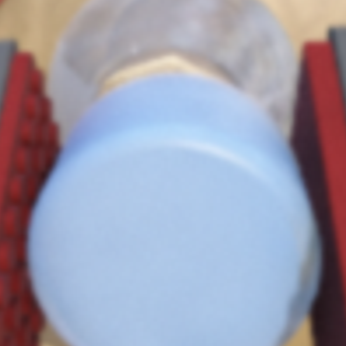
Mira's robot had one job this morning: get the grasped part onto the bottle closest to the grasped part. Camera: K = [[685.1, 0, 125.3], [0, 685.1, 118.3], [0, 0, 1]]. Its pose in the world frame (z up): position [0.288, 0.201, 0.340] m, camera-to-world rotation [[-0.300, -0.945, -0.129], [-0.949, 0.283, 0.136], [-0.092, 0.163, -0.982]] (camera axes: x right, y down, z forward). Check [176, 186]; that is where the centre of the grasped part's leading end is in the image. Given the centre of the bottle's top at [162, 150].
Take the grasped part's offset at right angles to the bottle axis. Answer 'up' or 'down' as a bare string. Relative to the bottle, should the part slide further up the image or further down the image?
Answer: up
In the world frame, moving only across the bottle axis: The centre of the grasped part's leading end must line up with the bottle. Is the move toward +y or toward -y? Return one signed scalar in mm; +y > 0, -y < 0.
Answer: 1.7
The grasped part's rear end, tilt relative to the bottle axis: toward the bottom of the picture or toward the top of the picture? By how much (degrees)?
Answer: down, 8°
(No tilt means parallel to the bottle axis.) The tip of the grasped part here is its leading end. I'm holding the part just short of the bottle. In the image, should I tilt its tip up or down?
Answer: Down
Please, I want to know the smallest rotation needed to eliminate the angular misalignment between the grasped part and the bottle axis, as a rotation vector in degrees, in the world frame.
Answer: [3, 7, 0]
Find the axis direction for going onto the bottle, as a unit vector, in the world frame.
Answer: [0.00, 0.00, -1.00]
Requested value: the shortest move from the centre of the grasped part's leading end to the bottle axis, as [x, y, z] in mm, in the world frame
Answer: [2.8, 1.7, 0.0]
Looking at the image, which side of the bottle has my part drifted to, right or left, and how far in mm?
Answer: Right, 2.5 mm
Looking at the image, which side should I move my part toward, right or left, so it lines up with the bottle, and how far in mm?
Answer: Left, 2.5 mm
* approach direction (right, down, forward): [0.09, -0.16, 0.98]
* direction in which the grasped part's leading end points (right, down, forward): [0.10, -0.29, 0.95]
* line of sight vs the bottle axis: 12°
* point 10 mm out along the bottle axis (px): [159, 165]
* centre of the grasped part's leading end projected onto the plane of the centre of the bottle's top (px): [178, 164]
